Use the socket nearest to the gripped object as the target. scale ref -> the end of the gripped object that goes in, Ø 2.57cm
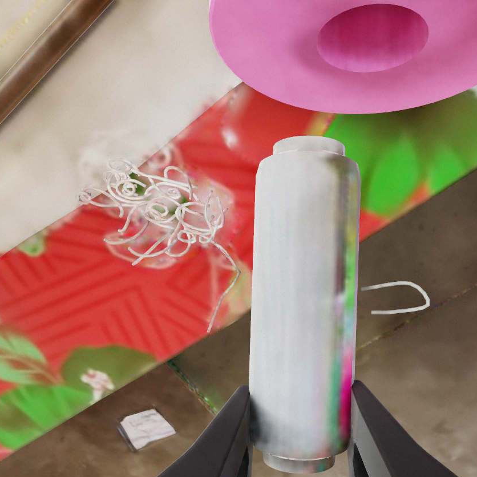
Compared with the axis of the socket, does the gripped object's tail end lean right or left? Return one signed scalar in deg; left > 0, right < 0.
0
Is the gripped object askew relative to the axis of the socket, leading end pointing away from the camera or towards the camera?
Towards
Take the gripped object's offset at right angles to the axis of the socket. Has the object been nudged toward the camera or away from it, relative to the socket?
Toward it
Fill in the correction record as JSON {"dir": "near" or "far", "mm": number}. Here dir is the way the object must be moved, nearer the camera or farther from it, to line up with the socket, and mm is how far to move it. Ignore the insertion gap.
{"dir": "far", "mm": 2.9}
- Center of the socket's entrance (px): (371, 42)
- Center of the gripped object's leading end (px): (309, 148)
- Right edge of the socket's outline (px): (427, 39)
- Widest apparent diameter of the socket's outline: 113 px
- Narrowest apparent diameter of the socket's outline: 67 px
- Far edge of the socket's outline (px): (367, 72)
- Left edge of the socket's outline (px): (316, 44)
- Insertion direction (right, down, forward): [0.03, -1.00, 0.05]
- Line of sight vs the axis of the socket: 58 degrees
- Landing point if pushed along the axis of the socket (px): (312, 37)
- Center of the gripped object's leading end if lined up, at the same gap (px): (369, 151)
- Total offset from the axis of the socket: 15.1 mm
